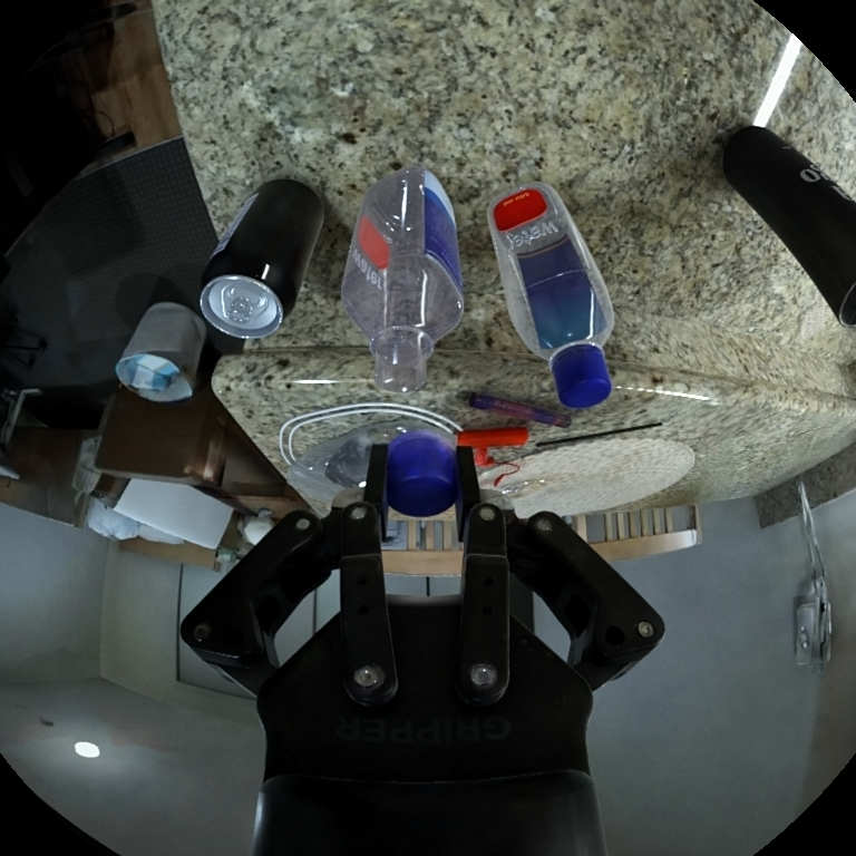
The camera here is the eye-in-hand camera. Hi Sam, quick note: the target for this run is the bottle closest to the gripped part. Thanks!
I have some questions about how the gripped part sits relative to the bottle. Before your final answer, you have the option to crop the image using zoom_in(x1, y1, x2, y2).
zoom_in(300, 350, 510, 560)
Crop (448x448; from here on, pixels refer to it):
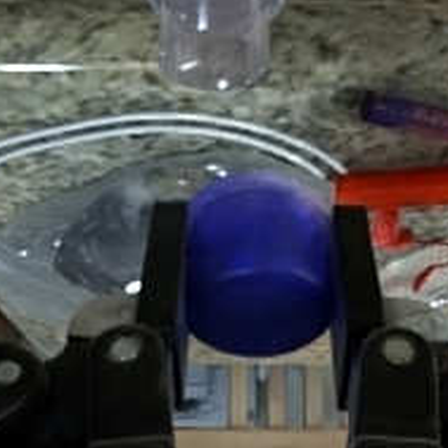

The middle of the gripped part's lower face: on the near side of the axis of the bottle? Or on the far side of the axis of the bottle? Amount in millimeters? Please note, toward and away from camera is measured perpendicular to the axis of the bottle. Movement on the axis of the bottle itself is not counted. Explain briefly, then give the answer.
Leading end at (256, 226), bottle at (213, 61)
Gap along the axis ≈ 39.2 mm
Pushed straight on, it lands at (256, 65)
Its miss has a component of 2.9 px to the far side
Scale that way ≈ 2.49 px/mm
Offset = 2.9 / 2.49 = 1.2 mm
So: 1.2 mm to the far side

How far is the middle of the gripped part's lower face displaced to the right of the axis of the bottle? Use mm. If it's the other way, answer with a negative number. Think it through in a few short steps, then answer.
Leading end at (256, 226), bottle at (213, 61)
Gap along the axis ≈ 39.2 mm
Pushed straight on, it lands at (256, 65)
Its miss has a component of 43.2 px right
Scale that way ≈ 4.43 px/mm
Offset = 43.2 / 4.43 = 9.8 mm
So: 9.8

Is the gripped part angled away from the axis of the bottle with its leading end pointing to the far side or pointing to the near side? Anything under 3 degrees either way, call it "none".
far side

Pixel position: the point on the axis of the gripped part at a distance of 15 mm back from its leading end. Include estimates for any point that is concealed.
(257, 283)

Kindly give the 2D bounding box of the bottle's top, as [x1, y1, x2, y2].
[158, 27, 269, 91]

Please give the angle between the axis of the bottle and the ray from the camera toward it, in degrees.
56

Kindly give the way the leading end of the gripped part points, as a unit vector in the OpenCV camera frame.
[-0.02, -0.67, 0.74]

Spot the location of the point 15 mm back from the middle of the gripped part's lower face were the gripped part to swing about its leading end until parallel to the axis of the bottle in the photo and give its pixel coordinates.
(257, 297)
